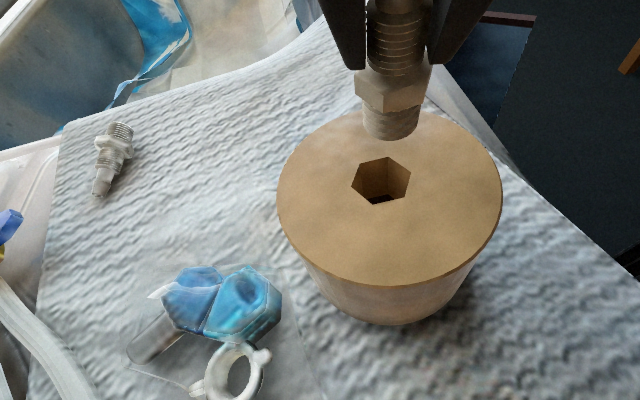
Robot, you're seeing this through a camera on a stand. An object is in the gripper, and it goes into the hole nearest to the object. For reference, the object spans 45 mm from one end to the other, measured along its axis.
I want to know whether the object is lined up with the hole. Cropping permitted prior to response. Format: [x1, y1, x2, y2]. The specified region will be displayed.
[260, 0, 580, 320]
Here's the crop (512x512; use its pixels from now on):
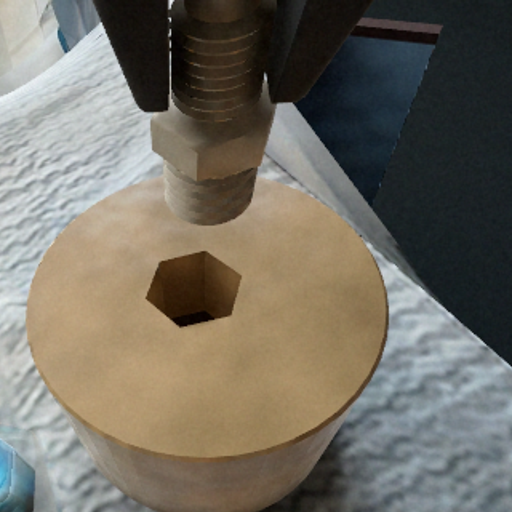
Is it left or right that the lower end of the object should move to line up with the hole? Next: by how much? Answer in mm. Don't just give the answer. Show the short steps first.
Lower end at x=207, y=193, hole at x=193, y=287
Gap along the axis ≈ 16.9 mm
Pushed straight in, it lands at x=206, y=263
Its miss has a component of 13.6 px right
Scale that way ≈ 5.61 px/mm
Offset = 13.6 / 5.61 = 2.4 mm
Answer: 2.4 mm left
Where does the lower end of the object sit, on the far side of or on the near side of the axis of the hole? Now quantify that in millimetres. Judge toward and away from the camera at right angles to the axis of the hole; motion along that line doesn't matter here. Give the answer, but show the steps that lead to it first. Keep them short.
Lower end at x=207, y=193, hole at x=193, y=287
Gap along the axis ≈ 16.9 mm
Pushed straight in, it lands at x=206, y=263
Its miss has a component of 23.6 px to the far side
Scale that way ≈ 4.33 px/mm
Offset = 23.6 / 4.33 = 5.5 mm
Answer: 5.5 mm to the far side
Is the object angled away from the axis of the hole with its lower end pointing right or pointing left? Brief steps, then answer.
Lower end at x=207, y=193
20 mm back along its center line: x=216, y=79
If it were straight, that would be at x=209, y=69
The difference has a component of 6.6 px right
At about 8.58 px/mm, that's 6.6 / 8.58 = 0.8 mm
Its tail end leans asin(0.8 / 20) = 2° that way, so its lower end points left
Answer: Left
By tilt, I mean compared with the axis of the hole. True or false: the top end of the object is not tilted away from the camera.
True
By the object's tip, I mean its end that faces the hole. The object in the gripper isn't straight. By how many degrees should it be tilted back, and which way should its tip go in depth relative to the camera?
6°, tip toward the camera
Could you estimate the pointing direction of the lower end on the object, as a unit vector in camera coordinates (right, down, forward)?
[0.15, 0.45, 0.88]
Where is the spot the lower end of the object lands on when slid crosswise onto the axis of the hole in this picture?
x=191, y=220
